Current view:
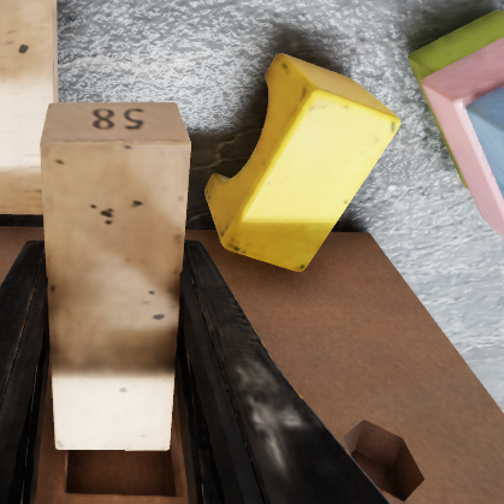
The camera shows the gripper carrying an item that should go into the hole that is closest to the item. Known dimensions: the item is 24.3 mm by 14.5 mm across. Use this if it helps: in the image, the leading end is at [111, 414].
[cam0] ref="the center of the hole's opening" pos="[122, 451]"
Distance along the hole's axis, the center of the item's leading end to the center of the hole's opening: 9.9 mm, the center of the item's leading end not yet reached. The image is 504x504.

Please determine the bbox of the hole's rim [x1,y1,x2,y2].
[62, 412, 184, 496]
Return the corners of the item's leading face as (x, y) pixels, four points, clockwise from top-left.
[60, 382], [160, 382], [169, 451], [54, 451]
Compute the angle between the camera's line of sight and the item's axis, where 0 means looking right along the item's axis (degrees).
32°
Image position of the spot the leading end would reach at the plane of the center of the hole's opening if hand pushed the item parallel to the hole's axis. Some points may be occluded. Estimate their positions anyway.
[110, 443]
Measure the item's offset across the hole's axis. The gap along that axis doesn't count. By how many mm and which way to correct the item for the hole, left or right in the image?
2.7 mm right
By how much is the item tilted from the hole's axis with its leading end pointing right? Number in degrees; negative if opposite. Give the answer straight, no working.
1
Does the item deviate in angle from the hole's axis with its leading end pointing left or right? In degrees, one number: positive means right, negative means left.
1
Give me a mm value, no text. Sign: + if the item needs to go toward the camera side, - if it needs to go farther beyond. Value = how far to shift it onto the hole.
1.5
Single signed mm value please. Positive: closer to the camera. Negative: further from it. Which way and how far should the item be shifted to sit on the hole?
1.5
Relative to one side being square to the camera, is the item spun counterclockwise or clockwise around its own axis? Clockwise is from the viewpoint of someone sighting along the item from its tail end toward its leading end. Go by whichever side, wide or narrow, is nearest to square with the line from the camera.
Counterclockwise
